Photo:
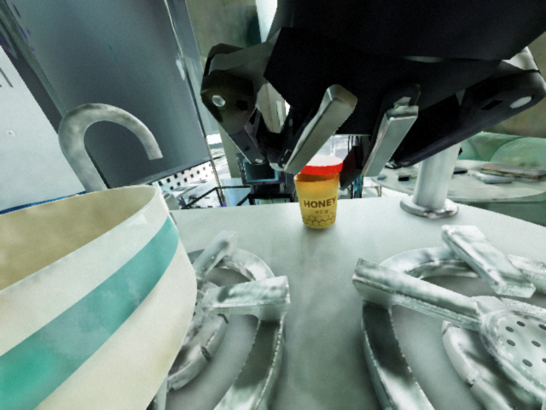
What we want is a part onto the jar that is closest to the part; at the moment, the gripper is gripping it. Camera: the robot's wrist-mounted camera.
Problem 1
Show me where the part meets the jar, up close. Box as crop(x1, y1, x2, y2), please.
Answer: crop(260, 130, 360, 230)
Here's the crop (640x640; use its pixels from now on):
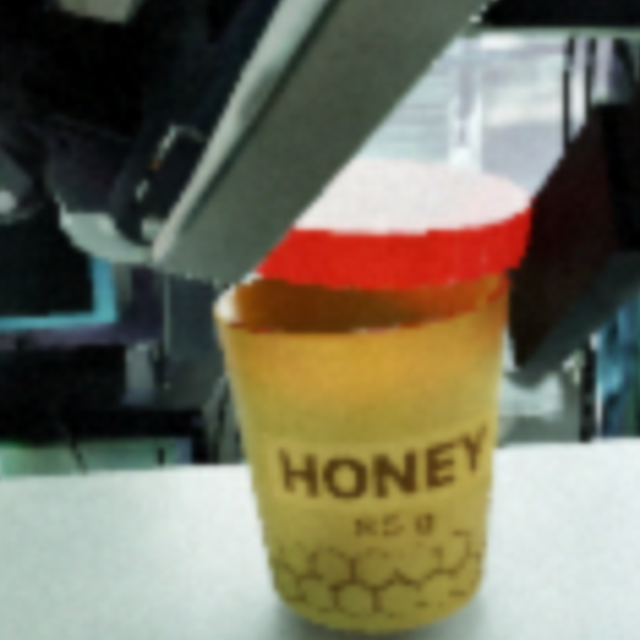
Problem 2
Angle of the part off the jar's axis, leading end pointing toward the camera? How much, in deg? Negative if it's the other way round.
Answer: -1
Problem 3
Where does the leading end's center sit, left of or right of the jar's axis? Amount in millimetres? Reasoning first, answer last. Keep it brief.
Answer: Leading end at (354, 240), jar at (356, 287)
Gap along the axis ≈ 7.7 mm
Pushed straight on, it lands at (357, 288)
Its miss has a component of 0.6 px right
Scale that way ≈ 6.54 px/mm
Offset = 0.6 / 6.54 = 0.1 mm
Answer: right, 0.1 mm
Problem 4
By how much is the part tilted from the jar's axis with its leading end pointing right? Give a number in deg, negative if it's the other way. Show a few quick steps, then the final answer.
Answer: Leading end at (354, 240)
10 mm back along its center line: (361, 174)
If it were straight, that would be at (351, 174)
The difference has a component of 10.0 px right
At about 6.86 px/mm, that's 10.0 / 6.86 = 1.5 mm
Its top leans asin(1.5 / 10) = 9° that way, so its leading end points left
Answer: -9
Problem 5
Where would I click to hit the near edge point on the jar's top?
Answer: (359, 334)
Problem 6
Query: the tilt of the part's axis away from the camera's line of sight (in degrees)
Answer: 75°
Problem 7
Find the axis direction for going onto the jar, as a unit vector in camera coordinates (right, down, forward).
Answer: [0.16, 0.90, 0.41]
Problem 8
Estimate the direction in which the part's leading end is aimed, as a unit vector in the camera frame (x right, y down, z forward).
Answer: [0.02, 0.89, 0.46]
